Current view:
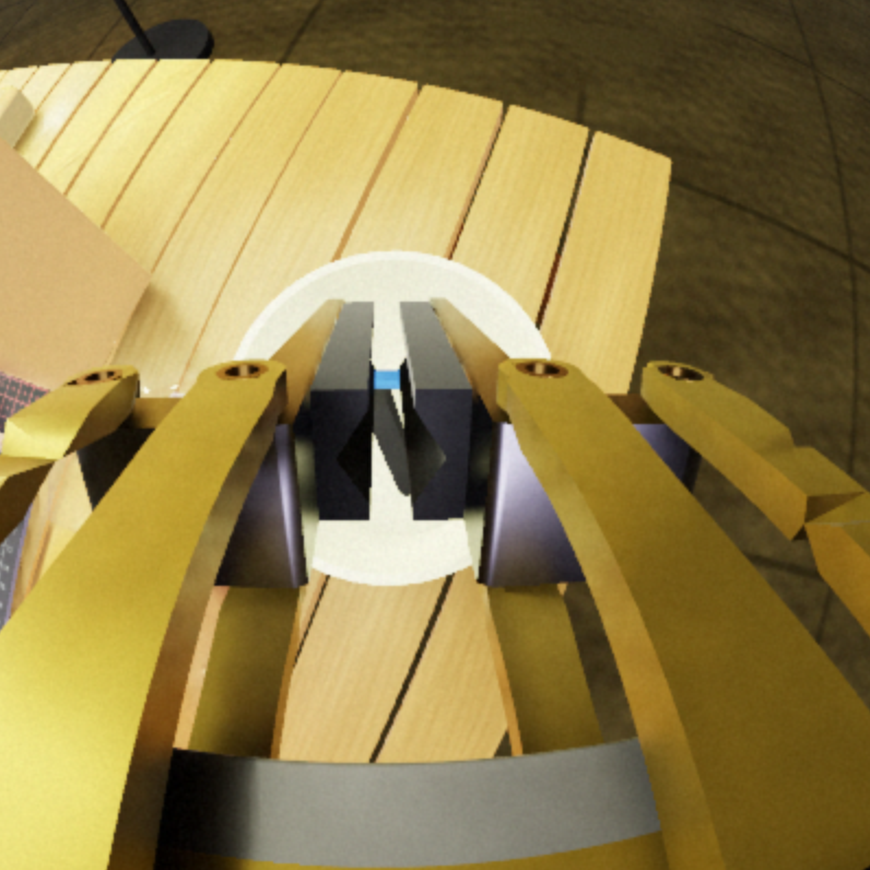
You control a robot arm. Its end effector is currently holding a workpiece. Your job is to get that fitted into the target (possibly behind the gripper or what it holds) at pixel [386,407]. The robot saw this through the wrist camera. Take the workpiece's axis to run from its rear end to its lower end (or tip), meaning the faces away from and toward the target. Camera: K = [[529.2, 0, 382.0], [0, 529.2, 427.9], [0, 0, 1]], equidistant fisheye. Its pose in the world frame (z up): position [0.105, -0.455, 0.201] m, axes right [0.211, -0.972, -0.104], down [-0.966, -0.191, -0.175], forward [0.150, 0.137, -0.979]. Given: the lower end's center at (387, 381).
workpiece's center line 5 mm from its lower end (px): (387, 376)
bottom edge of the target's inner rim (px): (386, 574)
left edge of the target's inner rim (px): (231, 411)
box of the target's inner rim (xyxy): [231, 260, 550, 574]
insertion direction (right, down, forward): [0.10, 0.17, 0.98]
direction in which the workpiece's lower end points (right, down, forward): [0.01, 0.18, 0.98]

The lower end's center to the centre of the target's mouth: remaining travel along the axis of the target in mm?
Unclear from nearly end-on: about 1 to 16 mm. A look from the side would help.
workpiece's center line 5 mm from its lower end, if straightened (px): (385, 376)
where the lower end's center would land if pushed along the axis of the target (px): (389, 387)
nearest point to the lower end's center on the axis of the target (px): (384, 401)

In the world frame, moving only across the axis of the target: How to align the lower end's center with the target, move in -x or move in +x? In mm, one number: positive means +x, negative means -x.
-5.5

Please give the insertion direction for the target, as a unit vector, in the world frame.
[0.00, 0.00, -1.00]

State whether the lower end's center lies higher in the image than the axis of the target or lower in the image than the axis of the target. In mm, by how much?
higher, 5.4 mm

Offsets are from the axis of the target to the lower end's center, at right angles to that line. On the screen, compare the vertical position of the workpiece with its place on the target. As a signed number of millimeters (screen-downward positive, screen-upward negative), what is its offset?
-5.4 mm

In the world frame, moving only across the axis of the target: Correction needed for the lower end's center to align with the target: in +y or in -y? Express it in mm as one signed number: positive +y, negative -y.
-0.4

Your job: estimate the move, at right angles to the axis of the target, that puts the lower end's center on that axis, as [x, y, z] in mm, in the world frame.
[-5.5, -0.4, 0.0]
